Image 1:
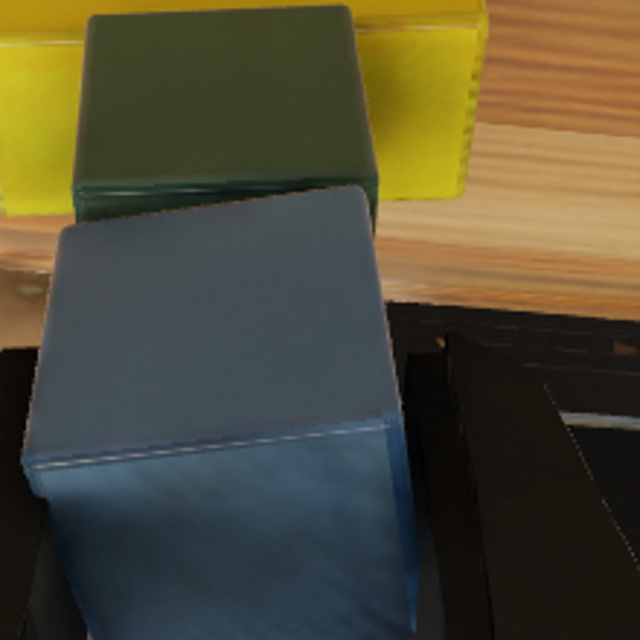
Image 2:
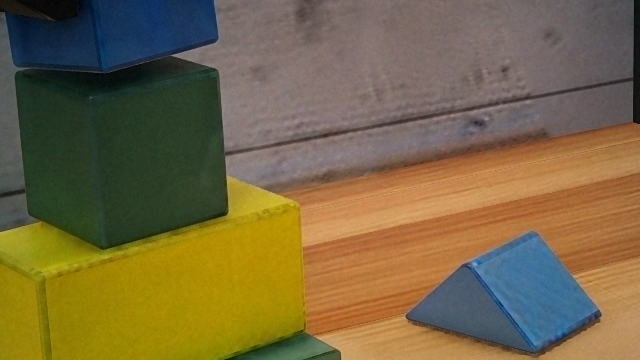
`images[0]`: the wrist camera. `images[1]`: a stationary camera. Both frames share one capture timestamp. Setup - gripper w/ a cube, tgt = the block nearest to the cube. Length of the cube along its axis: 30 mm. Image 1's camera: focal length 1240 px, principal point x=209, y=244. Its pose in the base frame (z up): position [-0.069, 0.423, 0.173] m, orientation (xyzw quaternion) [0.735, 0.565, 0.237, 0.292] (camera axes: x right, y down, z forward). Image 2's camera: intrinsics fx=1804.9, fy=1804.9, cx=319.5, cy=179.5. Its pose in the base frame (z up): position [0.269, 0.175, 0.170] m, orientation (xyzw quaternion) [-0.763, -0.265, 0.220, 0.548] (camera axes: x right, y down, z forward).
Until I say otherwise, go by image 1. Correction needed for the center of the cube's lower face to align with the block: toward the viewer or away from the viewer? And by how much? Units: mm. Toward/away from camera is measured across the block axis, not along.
Toward, 0.4 mm
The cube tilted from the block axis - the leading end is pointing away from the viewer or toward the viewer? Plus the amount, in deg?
Away, 6°
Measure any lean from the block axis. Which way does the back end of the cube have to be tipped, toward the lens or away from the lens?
Away from the lens
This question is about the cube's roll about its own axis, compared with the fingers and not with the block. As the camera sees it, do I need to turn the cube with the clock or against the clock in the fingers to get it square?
with
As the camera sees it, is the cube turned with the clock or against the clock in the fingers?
against
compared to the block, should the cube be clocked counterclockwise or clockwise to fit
clockwise
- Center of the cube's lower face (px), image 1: x=233, y=314
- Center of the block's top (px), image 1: x=229, y=292
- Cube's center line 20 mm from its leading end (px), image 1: x=235, y=467
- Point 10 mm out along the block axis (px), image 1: x=232, y=368
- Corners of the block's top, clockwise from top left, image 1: x=67, y=189, x=384, y=176, x=368, y=380, x=98, y=390
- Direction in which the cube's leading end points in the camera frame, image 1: [0.01, -0.62, 0.78]
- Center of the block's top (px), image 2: x=115, y=69
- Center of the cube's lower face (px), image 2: x=116, y=55
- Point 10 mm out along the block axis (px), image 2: x=111, y=17
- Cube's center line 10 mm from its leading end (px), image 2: x=108, y=4
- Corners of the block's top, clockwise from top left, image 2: x=10, y=70, x=139, y=43, x=222, y=67, x=88, y=97
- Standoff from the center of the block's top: 2.6 mm
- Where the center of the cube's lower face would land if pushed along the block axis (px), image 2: x=117, y=69
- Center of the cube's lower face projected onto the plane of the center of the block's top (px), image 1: x=232, y=295
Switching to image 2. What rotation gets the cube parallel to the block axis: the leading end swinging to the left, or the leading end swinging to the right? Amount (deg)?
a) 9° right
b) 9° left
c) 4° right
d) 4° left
d
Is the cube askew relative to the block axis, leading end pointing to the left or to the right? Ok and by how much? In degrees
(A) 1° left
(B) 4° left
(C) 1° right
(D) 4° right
D
